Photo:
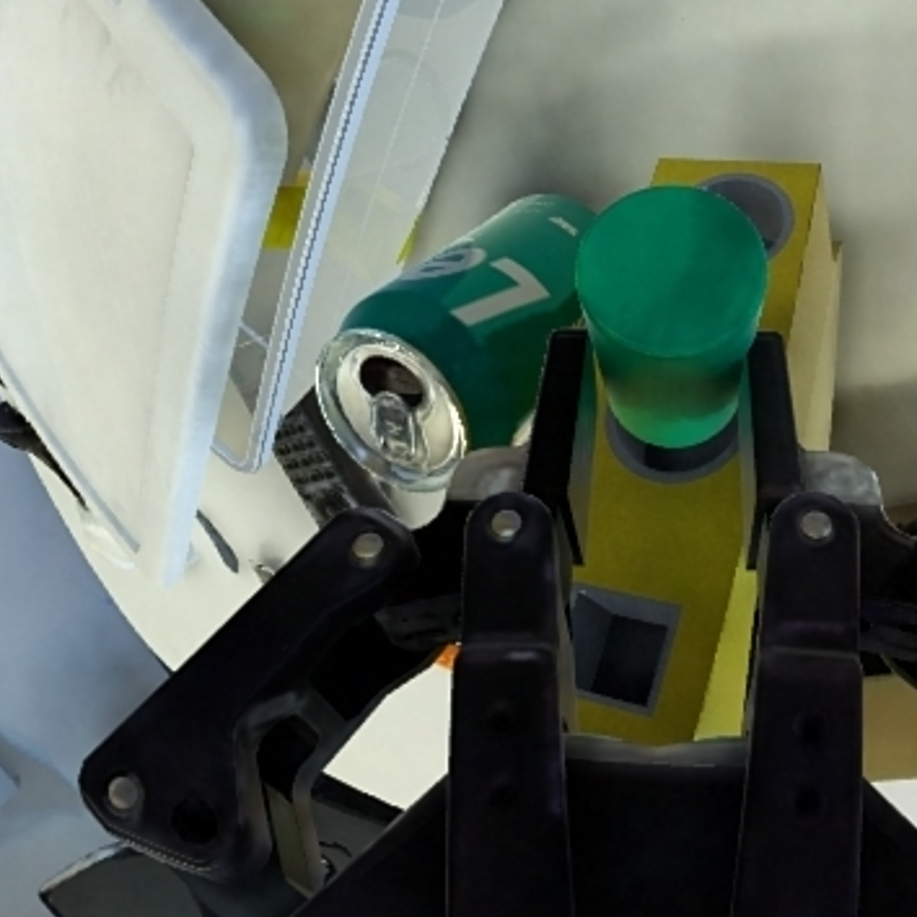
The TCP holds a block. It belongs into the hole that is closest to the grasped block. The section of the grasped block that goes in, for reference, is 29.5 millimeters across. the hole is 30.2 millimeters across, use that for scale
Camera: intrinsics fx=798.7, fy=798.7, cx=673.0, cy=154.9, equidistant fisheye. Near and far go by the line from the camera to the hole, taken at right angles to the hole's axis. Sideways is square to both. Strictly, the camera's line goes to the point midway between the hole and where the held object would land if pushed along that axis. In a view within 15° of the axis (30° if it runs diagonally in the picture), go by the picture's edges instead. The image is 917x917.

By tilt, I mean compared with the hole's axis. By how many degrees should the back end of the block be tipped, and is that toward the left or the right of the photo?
7°, toward the left.

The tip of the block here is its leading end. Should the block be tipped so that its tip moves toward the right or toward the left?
Its tip should move toward the right.

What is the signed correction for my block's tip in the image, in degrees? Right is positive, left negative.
7°

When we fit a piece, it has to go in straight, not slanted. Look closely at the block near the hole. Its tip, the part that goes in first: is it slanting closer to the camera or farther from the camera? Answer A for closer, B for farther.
B

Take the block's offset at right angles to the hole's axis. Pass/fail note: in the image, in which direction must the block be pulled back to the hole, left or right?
Left

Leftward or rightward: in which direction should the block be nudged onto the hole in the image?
Leftward
